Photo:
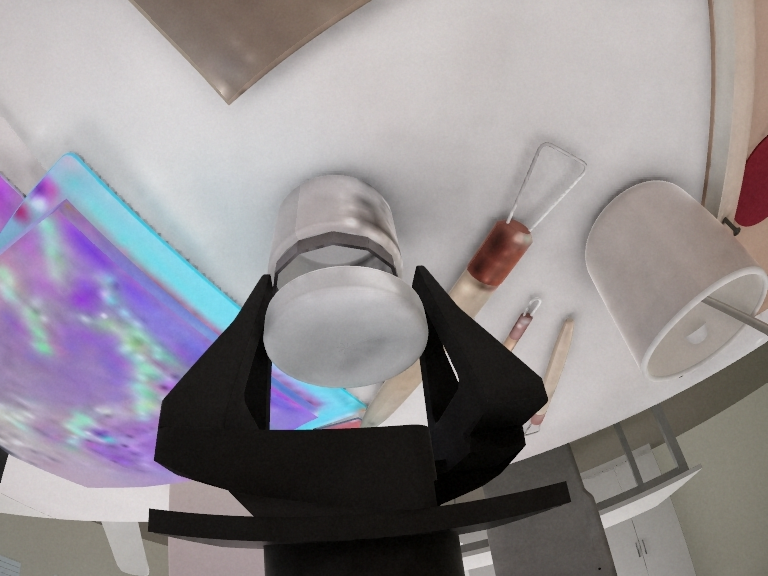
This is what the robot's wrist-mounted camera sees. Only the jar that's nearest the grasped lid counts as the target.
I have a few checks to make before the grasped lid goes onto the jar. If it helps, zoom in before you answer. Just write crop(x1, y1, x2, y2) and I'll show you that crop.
crop(230, 180, 470, 420)
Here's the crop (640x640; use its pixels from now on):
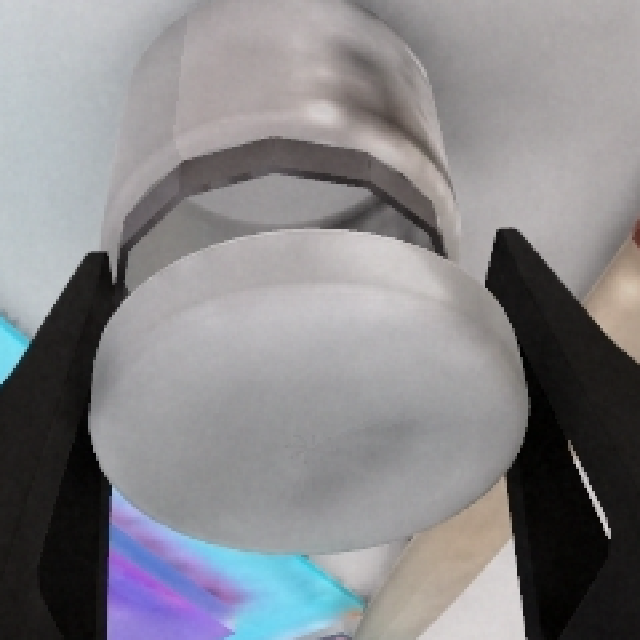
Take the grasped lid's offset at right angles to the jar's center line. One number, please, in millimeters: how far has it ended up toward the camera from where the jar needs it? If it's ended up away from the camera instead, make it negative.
+2.4 mm
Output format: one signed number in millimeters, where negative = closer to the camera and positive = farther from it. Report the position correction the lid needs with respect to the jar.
2.4
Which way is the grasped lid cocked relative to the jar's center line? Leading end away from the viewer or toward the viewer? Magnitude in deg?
Toward, 1°
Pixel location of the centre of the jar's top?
(283, 304)
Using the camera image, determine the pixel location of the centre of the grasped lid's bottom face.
(307, 386)
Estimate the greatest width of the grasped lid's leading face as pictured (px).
425 px
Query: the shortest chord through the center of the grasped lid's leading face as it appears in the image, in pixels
273 px
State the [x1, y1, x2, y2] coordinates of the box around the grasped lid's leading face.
[93, 228, 518, 503]
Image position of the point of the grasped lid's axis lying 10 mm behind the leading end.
(310, 443)
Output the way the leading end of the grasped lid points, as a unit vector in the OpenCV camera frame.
[-0.11, -0.71, 0.69]
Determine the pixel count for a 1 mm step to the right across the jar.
6.4
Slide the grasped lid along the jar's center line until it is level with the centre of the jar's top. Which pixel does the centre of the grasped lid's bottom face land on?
(302, 293)
